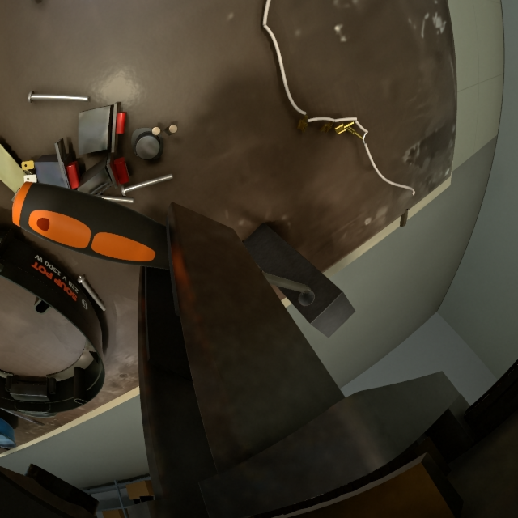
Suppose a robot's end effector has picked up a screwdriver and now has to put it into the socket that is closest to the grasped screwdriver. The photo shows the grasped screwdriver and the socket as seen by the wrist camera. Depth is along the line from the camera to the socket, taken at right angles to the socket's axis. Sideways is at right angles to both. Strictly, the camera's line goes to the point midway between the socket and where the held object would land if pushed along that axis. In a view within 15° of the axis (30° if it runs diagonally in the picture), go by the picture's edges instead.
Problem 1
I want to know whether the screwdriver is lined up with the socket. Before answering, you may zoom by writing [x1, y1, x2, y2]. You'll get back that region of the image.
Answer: [250, 240, 350, 340]
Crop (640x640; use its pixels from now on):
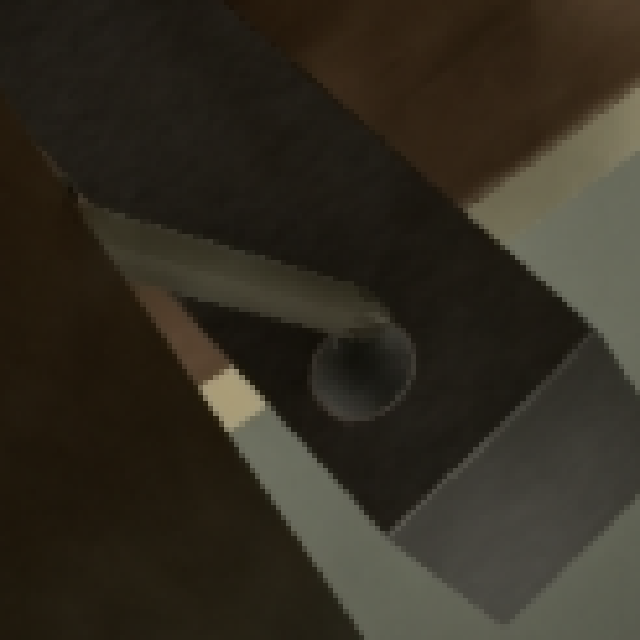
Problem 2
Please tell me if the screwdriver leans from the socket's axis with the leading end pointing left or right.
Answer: right
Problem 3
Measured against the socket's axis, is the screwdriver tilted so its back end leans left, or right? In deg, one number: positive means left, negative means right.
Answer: 18
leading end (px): [388, 321]
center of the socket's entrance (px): [362, 368]
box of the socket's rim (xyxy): [314, 320, 410, 417]
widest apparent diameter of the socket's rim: 104 px
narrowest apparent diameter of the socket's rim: 88 px
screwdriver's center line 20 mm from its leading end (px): [259, 285]
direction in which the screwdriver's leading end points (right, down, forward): [0.71, 0.25, 0.65]
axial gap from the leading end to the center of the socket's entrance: 4 mm
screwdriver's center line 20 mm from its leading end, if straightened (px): [307, 235]
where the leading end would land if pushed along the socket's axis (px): [402, 336]
